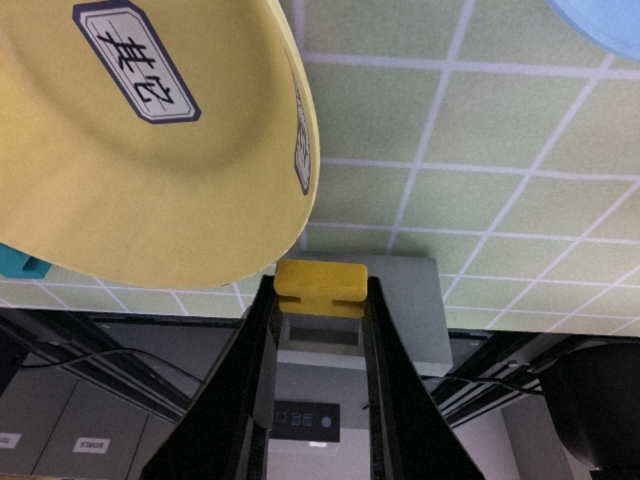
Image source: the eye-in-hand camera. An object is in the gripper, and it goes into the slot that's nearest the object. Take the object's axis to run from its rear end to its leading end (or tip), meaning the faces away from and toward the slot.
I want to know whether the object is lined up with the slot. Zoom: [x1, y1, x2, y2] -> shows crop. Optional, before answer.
[270, 250, 410, 390]
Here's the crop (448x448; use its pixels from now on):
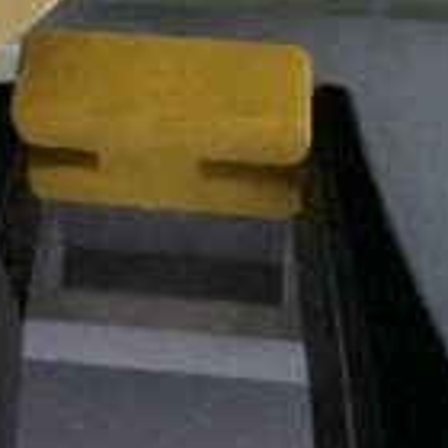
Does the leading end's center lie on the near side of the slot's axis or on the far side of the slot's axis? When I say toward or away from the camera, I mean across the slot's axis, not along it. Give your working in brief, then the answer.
Leading end at (167, 171), slot at (168, 255)
Gap along the axis ≈ 22.3 mm
Pushed straight in, it lands at (171, 243)
Its miss has a component of 12.0 px to the far side
Scale that way ≈ 6.51 px/mm
Offset = 12.0 / 6.51 = 1.8 mm
=> Far side
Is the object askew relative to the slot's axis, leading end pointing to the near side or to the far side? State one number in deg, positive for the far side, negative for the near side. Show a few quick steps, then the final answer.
If it were straight, the object would be seen about 28° from end-on
It's seen about 29° from end-on
Its rear end leans 29 - 28 = 1° to the far side, so its leading end points to the near side
=> -1
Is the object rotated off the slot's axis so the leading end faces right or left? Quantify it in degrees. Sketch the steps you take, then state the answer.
Leading end at (167, 171)
20 mm back along its center line: (162, 86)
If it were straight, that would be at (162, 88)
The difference has a component of 0.6 px left
At about 8.74 px/mm, that's 0.6 / 8.74 = 0.1 mm
Its rear end leans asin(0.1 / 20) = 0° that way
=> 0°
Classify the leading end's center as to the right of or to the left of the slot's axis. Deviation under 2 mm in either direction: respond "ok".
ok
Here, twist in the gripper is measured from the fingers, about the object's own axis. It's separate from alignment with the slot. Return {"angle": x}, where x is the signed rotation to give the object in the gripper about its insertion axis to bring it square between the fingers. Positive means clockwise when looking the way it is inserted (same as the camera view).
{"angle": -4}
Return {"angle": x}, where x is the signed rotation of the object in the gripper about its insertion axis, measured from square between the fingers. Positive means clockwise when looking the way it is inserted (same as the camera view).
{"angle": 4}
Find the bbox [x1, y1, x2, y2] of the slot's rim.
[43, 208, 289, 306]
